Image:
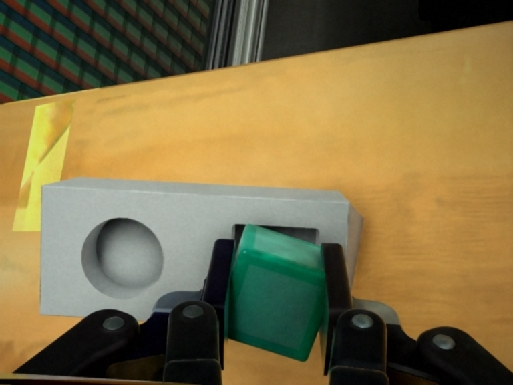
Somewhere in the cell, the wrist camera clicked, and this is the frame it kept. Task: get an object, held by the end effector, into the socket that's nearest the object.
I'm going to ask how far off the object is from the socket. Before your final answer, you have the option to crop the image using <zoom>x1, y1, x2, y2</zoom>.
<zoom>190, 150, 390, 350</zoom>
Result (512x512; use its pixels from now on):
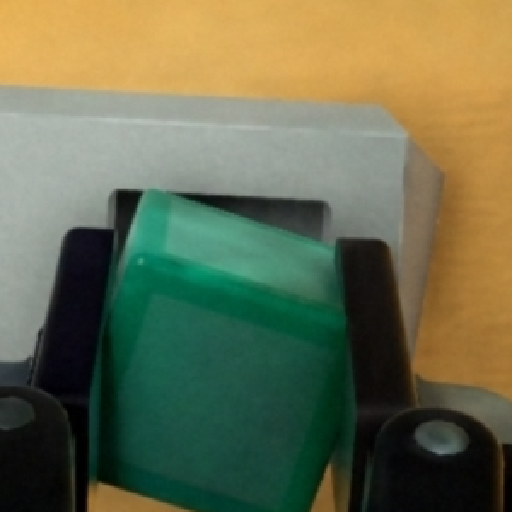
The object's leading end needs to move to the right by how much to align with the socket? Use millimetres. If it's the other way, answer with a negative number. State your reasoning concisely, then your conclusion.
Leading end at (217, 314), socket at (214, 300)
Gap along the axis ≈ 8.4 mm
Pushed straight in, it lands at (218, 300)
Its miss has a component of 4.0 px to the right
Scale that way ≈ 7.44 px/mm
Offset = 4.0 / 7.44 = 0.5 mm
=> -0.5
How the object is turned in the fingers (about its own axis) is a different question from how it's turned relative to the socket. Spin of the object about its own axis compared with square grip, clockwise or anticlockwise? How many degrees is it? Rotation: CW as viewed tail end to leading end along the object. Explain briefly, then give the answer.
Across its leading end, its midline runs from (112, 280) to (322, 348)
Square in the fingers, that would run from (107, 308) to (328, 321)
So it's rolled about 15° clockwise
=> 15° clockwise
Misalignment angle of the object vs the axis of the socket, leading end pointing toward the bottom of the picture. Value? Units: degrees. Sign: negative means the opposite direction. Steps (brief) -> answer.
Leading end at (217, 314)
20 mm back along its center line: (217, 372)
If it were straight, that would be at (216, 354)
The difference has a component of 17.8 px toward the bottom of the picture
At about 8.41 px/mm, that's 17.8 / 8.41 = 2.1 mm
Its tail end leans asin(2.1 / 20) = 6° that way, so its leading end points toward the top of the picture
=> -6
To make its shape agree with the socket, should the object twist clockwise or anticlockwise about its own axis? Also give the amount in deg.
15° anticlockwise
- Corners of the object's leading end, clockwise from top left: (145, 183), (357, 252), (288, 441), (81, 375)
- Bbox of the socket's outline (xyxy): [98, 188, 332, 411]
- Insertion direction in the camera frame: [0.04, -0.10, 0.99]
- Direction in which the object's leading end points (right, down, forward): [0.03, -0.21, 0.98]
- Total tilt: 6°
